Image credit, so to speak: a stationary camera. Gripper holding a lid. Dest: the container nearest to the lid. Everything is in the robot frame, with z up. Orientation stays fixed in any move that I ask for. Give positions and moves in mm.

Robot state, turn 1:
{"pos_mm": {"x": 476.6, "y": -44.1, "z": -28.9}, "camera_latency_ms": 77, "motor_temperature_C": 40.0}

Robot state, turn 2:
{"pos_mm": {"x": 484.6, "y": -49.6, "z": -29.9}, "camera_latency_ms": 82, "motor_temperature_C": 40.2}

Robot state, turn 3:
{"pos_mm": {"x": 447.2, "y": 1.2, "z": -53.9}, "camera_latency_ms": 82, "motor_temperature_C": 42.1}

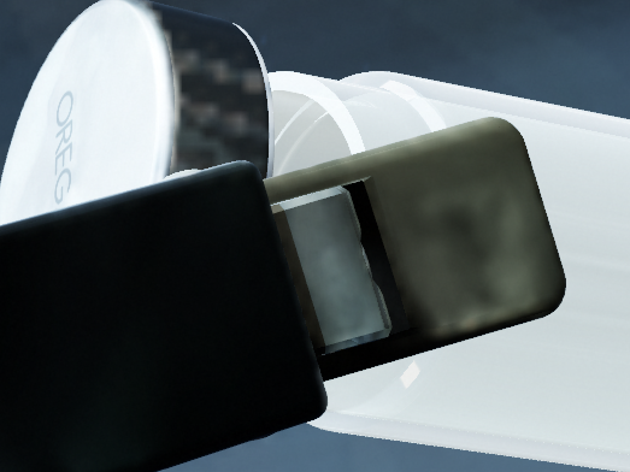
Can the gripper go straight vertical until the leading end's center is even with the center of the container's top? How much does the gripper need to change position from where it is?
{"x": 0.0, "y": 0.0, "z": -25.7}

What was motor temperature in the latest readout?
42.1 C

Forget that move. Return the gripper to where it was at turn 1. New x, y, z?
{"x": 476.6, "y": -44.1, "z": -28.9}

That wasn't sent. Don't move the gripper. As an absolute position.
{"x": 447.2, "y": 1.2, "z": -53.9}
